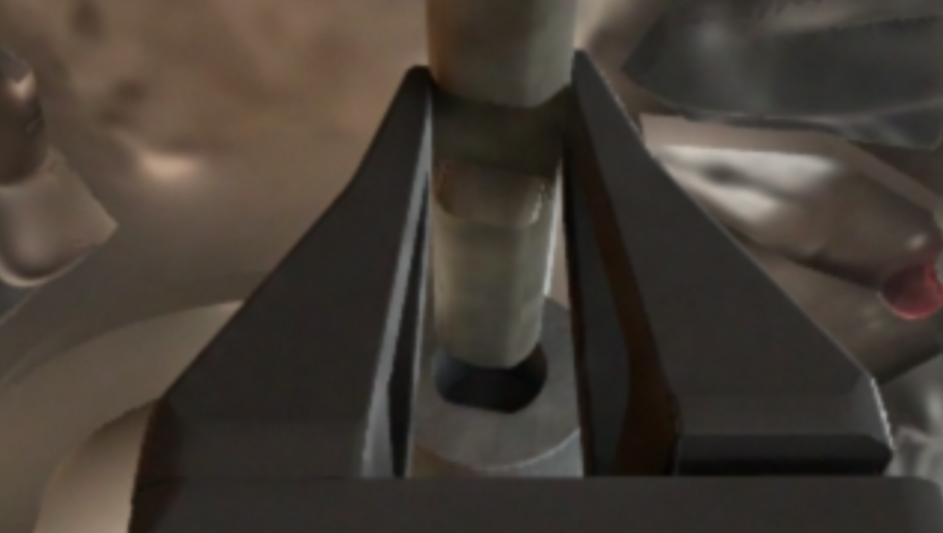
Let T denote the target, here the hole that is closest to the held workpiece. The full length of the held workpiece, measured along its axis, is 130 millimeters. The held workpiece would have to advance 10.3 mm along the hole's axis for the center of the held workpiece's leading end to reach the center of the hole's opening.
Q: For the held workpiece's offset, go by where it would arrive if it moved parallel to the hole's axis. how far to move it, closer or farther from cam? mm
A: closer, 2 mm
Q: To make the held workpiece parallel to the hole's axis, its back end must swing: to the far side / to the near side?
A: far side
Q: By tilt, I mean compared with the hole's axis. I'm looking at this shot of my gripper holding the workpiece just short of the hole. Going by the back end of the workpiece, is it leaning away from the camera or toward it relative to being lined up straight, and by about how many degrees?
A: Toward the camera, 12°
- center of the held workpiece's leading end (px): (487, 325)
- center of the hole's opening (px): (489, 366)
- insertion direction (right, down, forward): [-0.02, 0.79, 0.61]
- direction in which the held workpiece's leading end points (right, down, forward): [-0.04, 0.65, 0.76]
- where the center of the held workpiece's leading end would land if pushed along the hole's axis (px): (487, 359)
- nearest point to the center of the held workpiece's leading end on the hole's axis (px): (490, 333)
